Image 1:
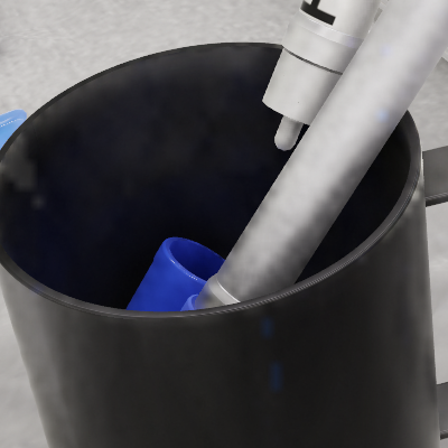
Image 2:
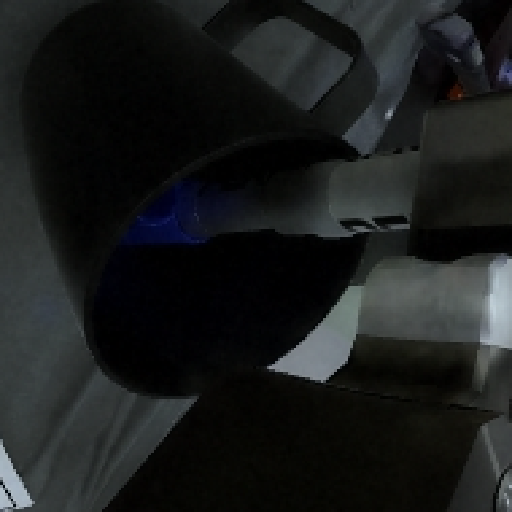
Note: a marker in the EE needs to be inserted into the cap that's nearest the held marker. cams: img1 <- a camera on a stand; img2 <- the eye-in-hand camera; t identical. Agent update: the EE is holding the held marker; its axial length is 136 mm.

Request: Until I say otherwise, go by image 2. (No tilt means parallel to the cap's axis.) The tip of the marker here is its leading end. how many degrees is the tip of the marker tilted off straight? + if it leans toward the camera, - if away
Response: -11°
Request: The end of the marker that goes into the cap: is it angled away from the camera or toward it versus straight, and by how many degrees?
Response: Away from the camera, 11°
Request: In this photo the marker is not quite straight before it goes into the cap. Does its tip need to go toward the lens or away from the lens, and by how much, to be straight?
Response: Toward the lens, 11°
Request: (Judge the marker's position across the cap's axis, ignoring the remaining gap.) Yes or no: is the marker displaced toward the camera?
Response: No
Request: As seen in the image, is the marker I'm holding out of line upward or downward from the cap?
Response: downward
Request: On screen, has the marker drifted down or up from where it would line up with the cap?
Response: Down
